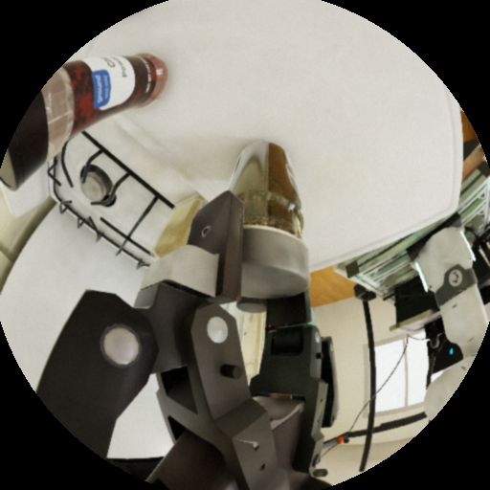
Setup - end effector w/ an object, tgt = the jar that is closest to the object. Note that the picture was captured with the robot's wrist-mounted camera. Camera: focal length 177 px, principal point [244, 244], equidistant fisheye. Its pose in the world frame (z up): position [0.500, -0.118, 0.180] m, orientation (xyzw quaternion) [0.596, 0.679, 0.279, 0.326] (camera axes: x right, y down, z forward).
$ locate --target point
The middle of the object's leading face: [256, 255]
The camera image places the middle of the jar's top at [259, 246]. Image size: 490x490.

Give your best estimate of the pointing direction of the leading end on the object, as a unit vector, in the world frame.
[-0.17, -0.01, -0.99]
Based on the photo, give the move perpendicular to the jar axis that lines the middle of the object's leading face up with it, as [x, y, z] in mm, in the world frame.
[0.6, 0.9, 0.0]
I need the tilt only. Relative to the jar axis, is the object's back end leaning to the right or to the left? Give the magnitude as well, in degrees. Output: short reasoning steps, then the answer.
Leading end at [256, 255]
10 mm back along its center line: [254, 277]
If it were straight, that would be at [254, 276]
The difference has a component of 0.1 px to the left
At about 2.49 px/mm, that's 0.1 / 2.49 = 0.0 mm
Its back end leans asin(0.0 / 10) = 0° that way
=> 0°
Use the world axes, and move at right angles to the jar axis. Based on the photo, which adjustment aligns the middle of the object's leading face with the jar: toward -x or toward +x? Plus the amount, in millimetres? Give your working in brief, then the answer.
Move to the right ≈ 0.8 mm, along [-0.08, 1.00, 0.00]
Move further from the camera ≈ 0.6 mm, along [1.00, 0.08, 0.00]
x: 0.8 × -0.08 + 0.6 × 1.0 = 0.5 mm
=> 0.5 mm +x
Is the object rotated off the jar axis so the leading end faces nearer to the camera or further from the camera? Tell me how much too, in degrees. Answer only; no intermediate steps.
10° nearer
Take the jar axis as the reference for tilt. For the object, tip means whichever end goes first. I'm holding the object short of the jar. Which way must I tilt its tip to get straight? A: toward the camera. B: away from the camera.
B
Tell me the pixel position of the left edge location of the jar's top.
[216, 243]
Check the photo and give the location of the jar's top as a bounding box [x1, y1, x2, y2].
[216, 213, 302, 269]
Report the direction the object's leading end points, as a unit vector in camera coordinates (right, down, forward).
[0.11, -0.86, 0.49]
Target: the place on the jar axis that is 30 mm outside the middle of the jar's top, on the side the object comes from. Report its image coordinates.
[253, 311]
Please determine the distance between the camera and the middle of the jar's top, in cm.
8.0 cm
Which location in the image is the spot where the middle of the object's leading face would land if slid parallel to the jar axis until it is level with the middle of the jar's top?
[257, 245]
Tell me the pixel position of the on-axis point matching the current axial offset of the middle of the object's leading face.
[258, 257]
